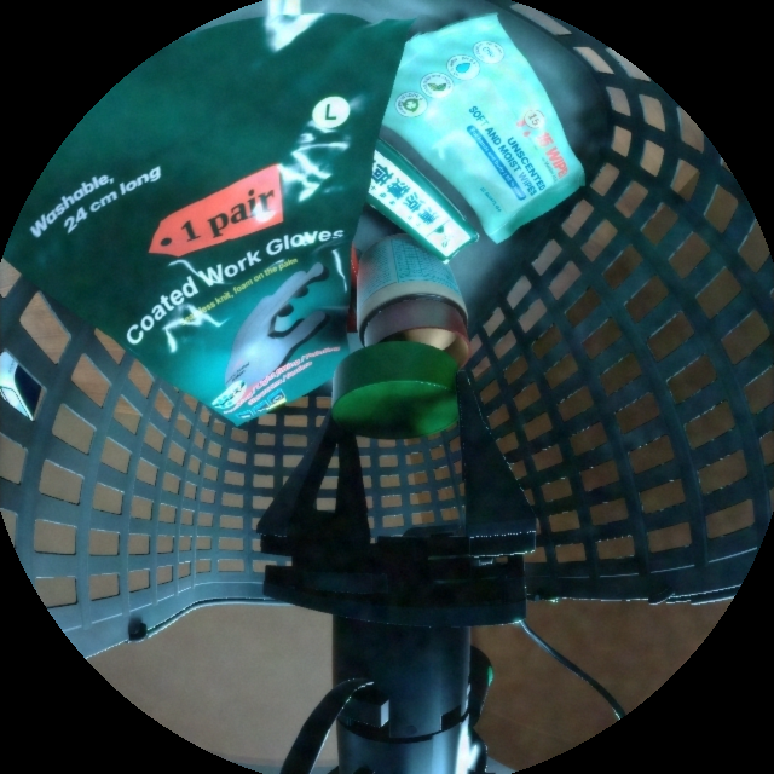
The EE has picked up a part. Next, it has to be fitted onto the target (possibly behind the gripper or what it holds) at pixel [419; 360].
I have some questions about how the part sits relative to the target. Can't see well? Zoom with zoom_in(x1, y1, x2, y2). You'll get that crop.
zoom_in(240, 240, 510, 510)
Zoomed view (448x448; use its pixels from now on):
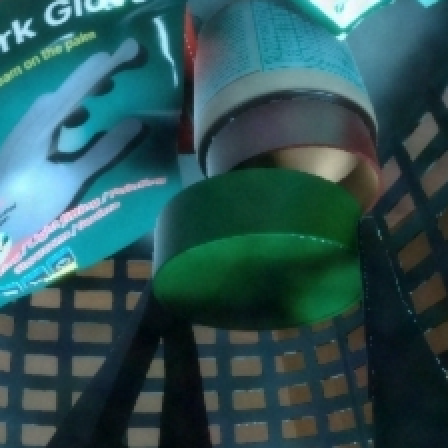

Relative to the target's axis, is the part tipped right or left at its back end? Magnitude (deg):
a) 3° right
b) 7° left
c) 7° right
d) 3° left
d

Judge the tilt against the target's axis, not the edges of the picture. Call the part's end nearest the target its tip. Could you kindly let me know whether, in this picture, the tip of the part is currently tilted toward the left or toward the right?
The tip is tilted toward the right.

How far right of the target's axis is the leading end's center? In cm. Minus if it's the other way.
-1.39

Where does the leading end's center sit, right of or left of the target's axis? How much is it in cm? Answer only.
left, 1.39 cm

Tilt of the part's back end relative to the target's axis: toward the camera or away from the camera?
toward
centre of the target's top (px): (297, 200)
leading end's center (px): (260, 235)
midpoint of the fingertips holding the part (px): (262, 255)
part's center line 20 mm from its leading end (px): (263, 292)
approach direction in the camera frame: [-0.09, -0.88, 0.47]
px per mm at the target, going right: 3.0
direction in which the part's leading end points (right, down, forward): [-0.03, -0.86, 0.52]
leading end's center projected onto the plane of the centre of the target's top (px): (256, 205)
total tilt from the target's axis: 5°
